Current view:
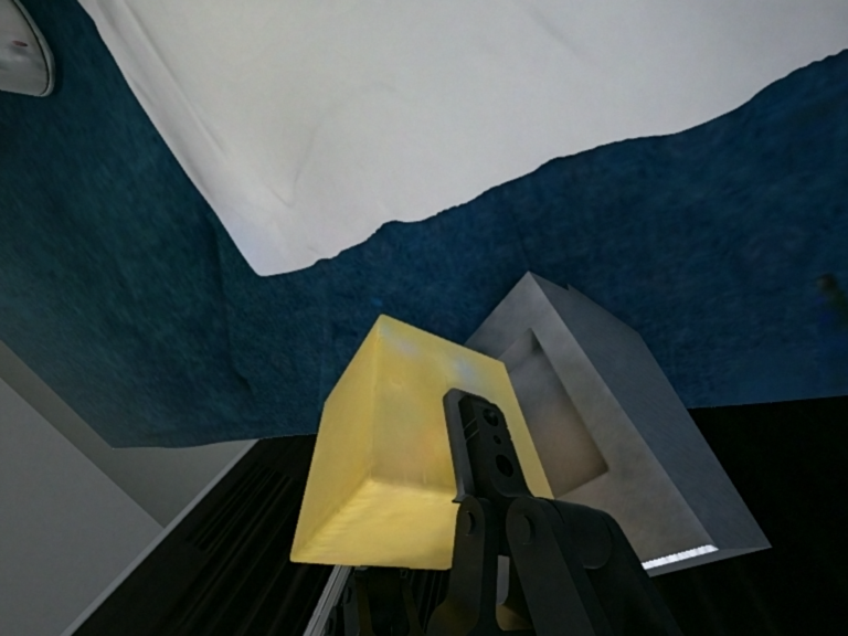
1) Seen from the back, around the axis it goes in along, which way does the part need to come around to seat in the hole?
Clockwise
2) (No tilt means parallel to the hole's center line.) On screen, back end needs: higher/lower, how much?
Lower, 5°
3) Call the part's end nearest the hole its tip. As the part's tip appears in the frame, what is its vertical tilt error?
Tip tilted down
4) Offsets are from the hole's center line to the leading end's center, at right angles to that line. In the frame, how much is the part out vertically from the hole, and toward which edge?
18 mm, toward the bottom edge
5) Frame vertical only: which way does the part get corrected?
Toward the top
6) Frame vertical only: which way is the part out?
Toward the bottom
